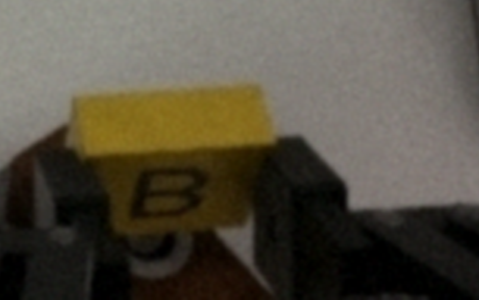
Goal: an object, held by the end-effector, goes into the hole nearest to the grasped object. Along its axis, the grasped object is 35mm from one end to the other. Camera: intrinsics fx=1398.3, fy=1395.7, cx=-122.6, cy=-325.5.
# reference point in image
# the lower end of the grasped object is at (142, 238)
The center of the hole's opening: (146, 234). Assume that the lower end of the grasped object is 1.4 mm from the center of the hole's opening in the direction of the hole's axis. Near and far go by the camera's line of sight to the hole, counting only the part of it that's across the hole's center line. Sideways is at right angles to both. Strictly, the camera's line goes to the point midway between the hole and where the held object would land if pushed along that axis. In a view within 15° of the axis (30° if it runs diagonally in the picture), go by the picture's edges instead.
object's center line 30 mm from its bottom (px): (168, 137)
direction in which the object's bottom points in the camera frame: [0.01, 0.74, 0.68]
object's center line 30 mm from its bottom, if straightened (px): (169, 123)
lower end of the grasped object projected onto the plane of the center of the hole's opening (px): (141, 243)
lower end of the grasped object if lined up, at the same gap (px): (147, 229)
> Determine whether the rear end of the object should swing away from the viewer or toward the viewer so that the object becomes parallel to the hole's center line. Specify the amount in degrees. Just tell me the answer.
away, 4°
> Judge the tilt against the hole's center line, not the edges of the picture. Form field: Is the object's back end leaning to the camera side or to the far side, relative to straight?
The back end leans 4° to the camera side.
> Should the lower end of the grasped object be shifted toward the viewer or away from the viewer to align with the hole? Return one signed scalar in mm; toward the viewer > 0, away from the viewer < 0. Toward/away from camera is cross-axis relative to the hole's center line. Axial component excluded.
-2
